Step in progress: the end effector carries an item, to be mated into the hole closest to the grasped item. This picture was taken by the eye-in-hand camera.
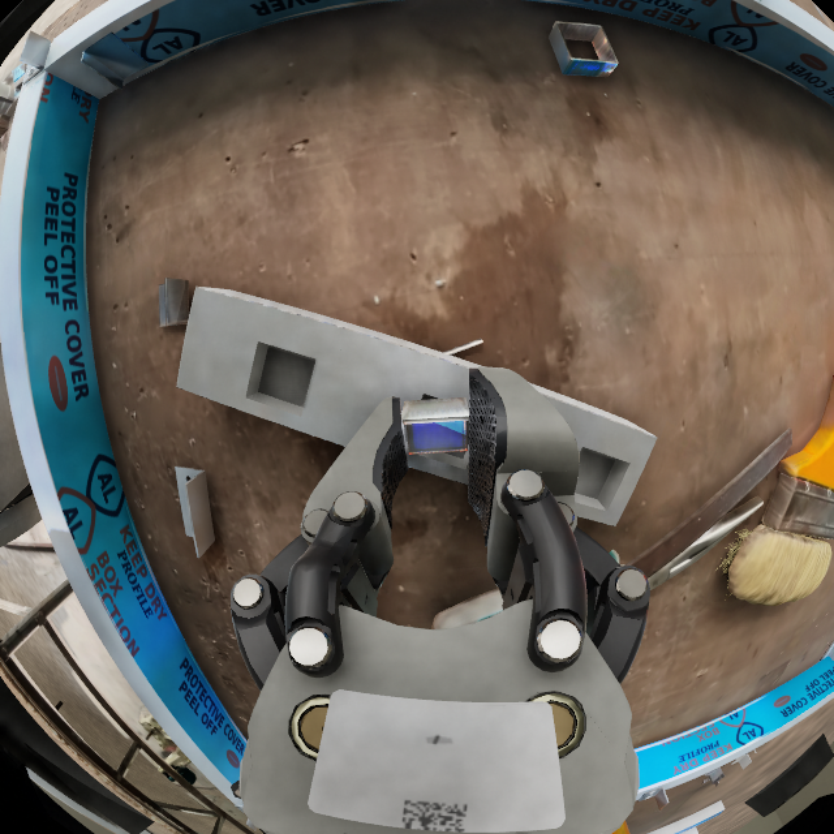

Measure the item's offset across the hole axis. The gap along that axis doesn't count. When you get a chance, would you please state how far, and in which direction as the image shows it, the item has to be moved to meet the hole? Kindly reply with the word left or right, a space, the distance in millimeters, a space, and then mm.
right 2.8 mm
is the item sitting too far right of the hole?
no
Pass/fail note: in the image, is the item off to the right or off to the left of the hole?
Off to the left
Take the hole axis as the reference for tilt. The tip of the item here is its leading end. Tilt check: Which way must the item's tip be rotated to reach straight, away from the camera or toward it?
The tip must be rotated 3° away from the camera.
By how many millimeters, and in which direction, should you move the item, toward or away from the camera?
3.4 mm away from the camera
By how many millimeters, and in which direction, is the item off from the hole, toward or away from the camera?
3.4 mm toward the camera
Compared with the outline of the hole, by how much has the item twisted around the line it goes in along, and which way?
Anticlockwise, 22°.
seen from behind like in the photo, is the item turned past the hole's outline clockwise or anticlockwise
anticlockwise
